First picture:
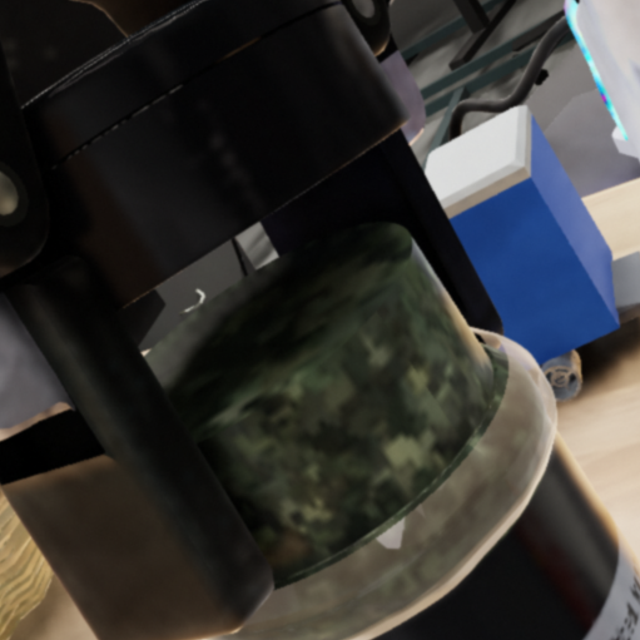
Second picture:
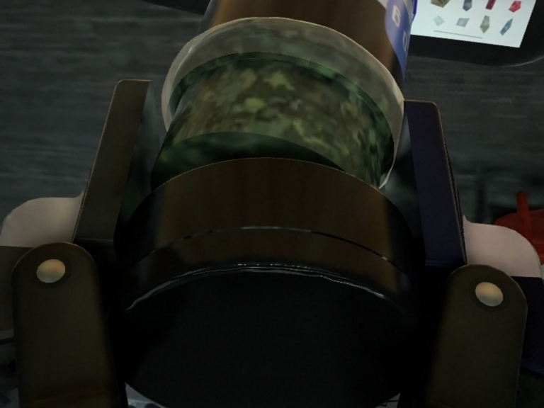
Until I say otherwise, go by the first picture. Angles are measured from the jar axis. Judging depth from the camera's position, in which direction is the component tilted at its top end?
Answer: Away from the camera's position

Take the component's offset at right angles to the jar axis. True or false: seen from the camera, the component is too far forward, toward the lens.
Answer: False

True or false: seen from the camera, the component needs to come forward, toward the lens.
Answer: True

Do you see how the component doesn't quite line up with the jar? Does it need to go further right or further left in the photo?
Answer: It needs to go further left.

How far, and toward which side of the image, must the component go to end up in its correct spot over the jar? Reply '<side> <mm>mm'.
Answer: left 3mm

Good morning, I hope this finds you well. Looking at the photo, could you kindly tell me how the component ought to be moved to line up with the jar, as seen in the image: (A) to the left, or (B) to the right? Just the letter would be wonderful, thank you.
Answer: A
